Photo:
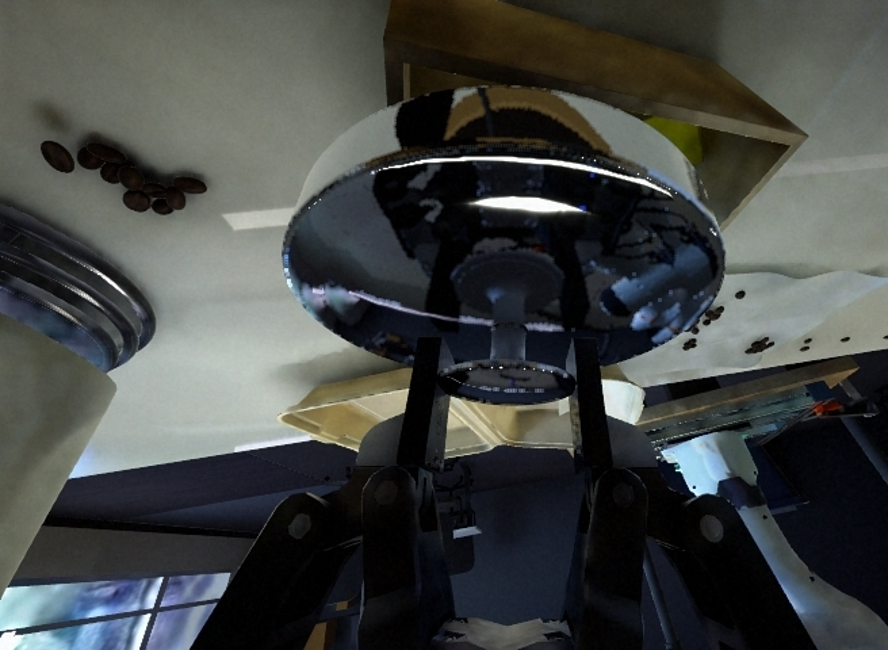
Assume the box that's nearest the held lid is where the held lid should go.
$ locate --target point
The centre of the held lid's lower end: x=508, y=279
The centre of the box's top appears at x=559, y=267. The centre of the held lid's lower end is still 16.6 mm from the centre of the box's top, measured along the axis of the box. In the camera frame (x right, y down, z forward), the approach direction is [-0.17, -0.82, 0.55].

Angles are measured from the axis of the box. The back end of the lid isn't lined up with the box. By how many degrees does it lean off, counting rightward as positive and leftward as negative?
-11°
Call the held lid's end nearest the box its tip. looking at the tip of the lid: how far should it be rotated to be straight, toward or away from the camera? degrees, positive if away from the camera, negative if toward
+6°
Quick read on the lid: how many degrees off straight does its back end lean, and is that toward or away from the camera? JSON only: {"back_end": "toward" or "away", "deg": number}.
{"back_end": "away", "deg": 6}
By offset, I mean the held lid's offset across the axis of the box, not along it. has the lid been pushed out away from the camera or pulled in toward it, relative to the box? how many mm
pulled in toward the camera, 20 mm
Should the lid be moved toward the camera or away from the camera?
away from the camera
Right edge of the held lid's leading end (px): x=702, y=257
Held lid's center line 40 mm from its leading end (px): x=507, y=391
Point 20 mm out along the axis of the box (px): x=571, y=304
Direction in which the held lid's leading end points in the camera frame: [0.00, -0.90, 0.44]
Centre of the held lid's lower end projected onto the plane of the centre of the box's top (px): x=502, y=247
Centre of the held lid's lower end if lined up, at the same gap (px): x=569, y=297
